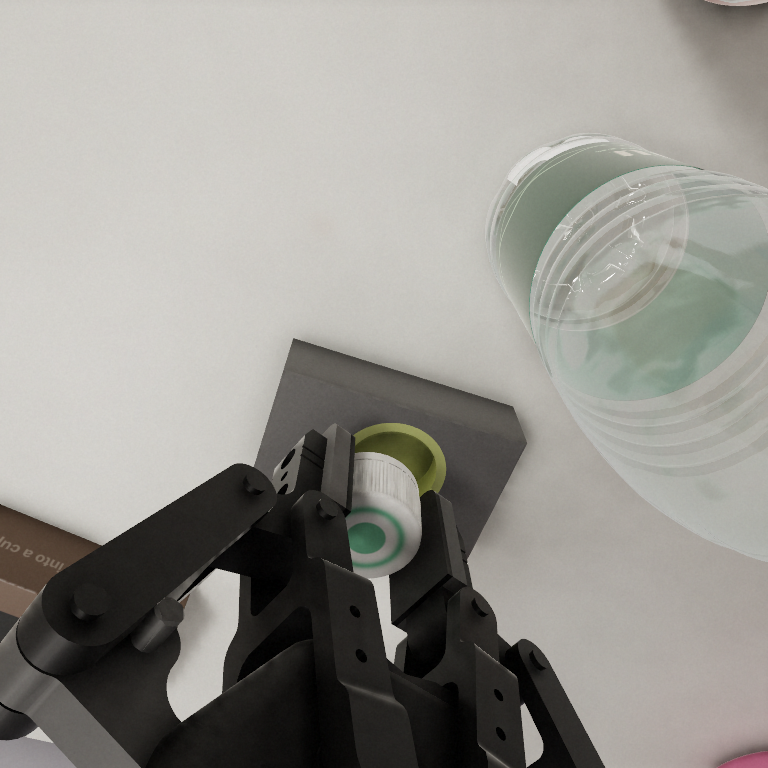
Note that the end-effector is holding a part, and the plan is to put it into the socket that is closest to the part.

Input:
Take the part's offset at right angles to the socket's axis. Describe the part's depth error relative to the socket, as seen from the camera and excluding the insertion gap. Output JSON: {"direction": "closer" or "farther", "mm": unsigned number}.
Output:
{"direction": "closer", "mm": 15.5}
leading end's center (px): [367, 494]
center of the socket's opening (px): [390, 471]
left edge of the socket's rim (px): [344, 471]
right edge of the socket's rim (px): [436, 470]
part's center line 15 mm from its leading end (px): [366, 527]
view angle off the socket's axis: 34°
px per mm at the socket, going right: 2.8
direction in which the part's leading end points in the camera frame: [0.00, -0.45, 0.89]
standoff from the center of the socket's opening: 35.4 mm
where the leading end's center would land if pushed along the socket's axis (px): [369, 433]
